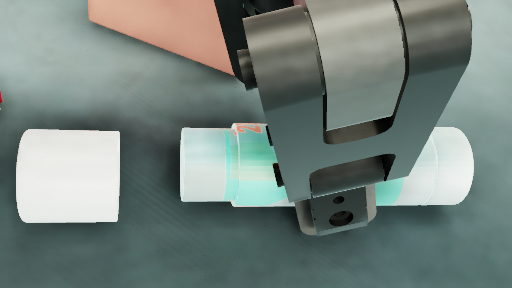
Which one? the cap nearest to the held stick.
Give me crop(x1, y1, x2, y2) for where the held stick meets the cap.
crop(40, 28, 300, 288)
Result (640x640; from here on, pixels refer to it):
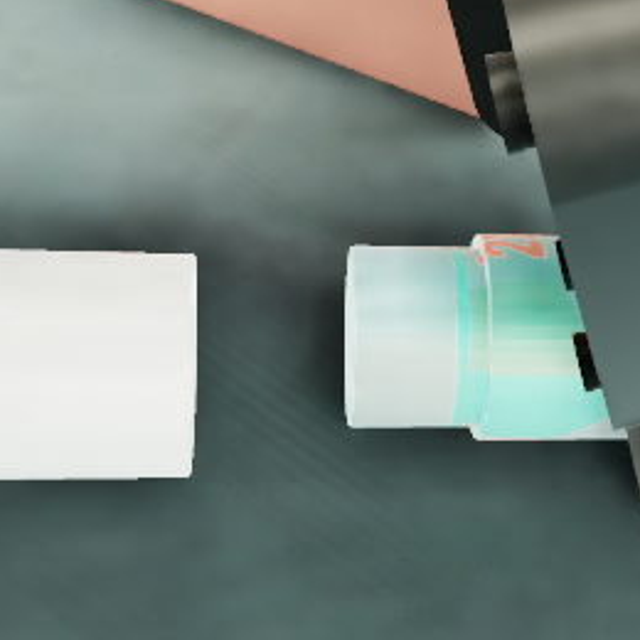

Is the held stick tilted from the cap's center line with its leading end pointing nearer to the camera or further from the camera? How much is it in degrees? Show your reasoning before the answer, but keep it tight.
Leading end at (348, 335)
20 mm back along its center line: (516, 336)
If it were straight, that would be at (515, 338)
The difference has a component of 0.9 px nearer to the camera
At about 1.64 px/mm, that's 0.9 / 1.64 = 0.5 mm
Its tail end leans asin(0.5 / 20) = 1° that way, so its leading end points further from the camera
=> 1 degree further

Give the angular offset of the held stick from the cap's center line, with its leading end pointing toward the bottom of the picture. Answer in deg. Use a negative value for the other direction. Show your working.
Leading end at (348, 335)
20 mm back along its center line: (516, 336)
If it were straight, that would be at (515, 338)
The difference has a component of 1.2 px toward the top of the picture
At about 8.33 px/mm, that's 1.2 / 8.33 = 0.1 mm
Its tail end leans asin(0.1 / 20) = 0° that way
=> 0

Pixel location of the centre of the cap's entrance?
(192, 365)

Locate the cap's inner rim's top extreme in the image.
(194, 266)

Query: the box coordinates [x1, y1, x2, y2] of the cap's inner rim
[188, 268, 196, 463]

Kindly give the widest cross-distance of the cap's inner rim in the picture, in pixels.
195

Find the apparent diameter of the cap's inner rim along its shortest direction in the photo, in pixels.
7

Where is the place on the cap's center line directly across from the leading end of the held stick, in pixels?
(352, 366)

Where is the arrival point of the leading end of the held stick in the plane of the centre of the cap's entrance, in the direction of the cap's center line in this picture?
(195, 333)
